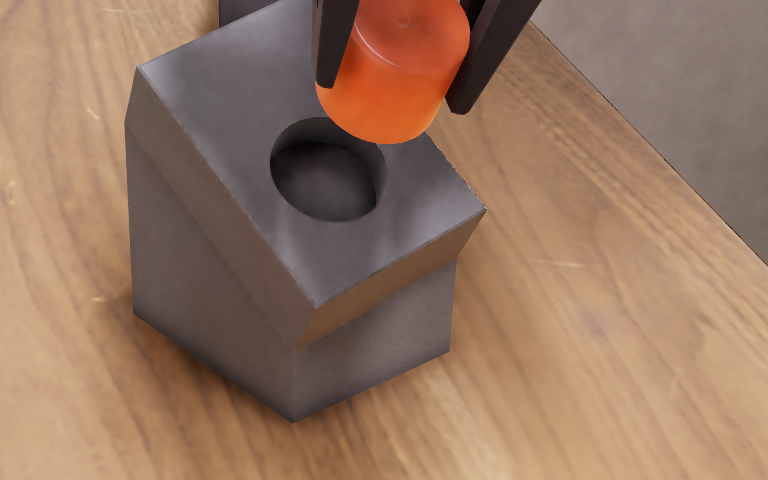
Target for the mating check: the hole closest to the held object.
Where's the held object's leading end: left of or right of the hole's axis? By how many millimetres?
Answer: Right, 2.5 mm
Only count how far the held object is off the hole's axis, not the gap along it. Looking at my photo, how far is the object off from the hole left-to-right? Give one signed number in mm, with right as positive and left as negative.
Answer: +2.5 mm
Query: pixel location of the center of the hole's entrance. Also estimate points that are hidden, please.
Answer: (329, 168)
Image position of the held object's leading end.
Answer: (376, 90)
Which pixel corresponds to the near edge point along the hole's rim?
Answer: (308, 215)
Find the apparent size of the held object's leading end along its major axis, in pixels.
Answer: 127 px
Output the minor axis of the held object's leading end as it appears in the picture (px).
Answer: 99 px
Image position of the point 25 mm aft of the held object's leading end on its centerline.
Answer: (409, 21)
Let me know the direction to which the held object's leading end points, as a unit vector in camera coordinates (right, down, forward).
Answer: [-0.27, 0.48, 0.83]
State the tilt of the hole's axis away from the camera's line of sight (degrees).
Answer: 33°
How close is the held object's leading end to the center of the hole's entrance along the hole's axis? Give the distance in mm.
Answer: 34.2 mm
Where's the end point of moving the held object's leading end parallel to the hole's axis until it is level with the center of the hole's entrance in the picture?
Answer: (340, 170)
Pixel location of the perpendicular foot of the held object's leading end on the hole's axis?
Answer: (364, 88)
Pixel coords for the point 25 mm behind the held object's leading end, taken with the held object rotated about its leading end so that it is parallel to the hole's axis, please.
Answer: (407, 23)
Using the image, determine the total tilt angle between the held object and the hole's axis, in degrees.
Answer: 2°
